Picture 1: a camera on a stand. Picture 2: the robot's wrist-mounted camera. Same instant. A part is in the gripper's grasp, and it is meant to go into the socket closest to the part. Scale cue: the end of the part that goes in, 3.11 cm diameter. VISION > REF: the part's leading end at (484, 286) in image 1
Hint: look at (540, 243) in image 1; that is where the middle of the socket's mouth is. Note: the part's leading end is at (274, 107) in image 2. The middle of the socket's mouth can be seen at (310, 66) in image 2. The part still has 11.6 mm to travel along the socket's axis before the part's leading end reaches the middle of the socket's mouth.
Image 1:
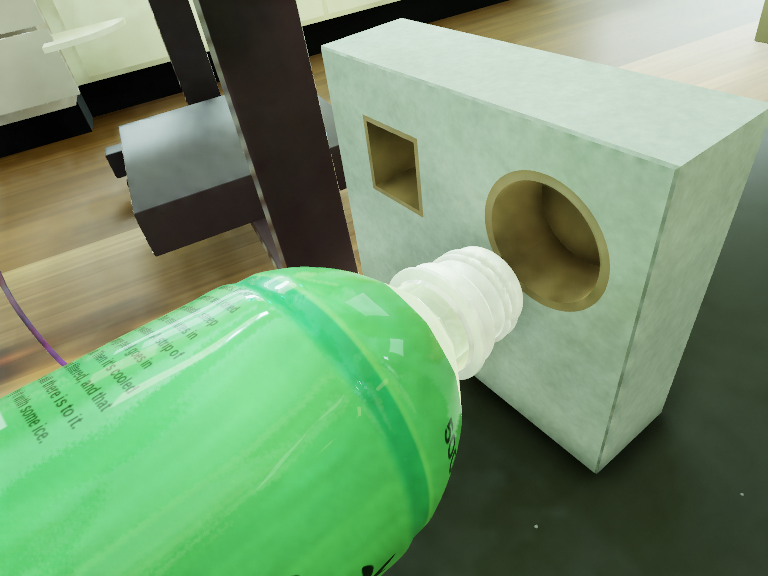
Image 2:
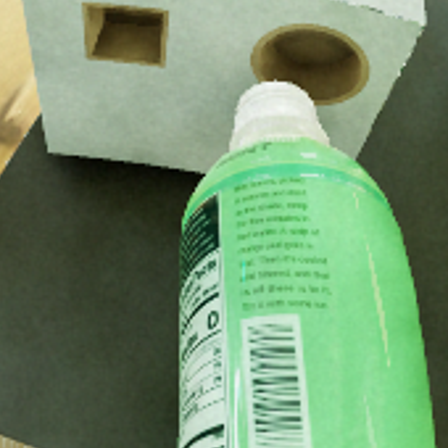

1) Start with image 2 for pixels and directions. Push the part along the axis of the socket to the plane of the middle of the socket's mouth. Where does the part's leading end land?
(277, 85)

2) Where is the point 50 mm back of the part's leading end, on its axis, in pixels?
(285, 209)

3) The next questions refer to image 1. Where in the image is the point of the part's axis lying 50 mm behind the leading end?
(354, 383)

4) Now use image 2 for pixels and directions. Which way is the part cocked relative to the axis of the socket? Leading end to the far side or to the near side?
Far side

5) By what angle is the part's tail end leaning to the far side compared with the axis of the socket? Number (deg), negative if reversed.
-6

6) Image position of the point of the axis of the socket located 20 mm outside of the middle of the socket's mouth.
(306, 104)

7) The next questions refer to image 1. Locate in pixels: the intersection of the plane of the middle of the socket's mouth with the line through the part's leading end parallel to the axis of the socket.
(513, 267)

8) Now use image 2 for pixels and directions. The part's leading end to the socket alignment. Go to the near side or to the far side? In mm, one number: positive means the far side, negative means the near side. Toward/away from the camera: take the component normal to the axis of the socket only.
-12.0

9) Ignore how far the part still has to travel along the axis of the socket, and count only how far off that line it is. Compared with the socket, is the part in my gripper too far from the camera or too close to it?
It's too far from the camera.

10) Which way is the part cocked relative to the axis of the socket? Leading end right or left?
Left

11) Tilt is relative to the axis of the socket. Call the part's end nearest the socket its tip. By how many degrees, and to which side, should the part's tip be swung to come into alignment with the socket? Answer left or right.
9 degrees, right

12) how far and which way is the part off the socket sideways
10.2 mm left

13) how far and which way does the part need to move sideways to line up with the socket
10.2 mm right

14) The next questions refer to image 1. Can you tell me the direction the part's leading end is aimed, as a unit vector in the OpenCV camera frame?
[0.70, -0.44, 0.56]

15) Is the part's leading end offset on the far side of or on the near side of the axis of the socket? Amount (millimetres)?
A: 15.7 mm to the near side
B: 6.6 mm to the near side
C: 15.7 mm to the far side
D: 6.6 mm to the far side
C
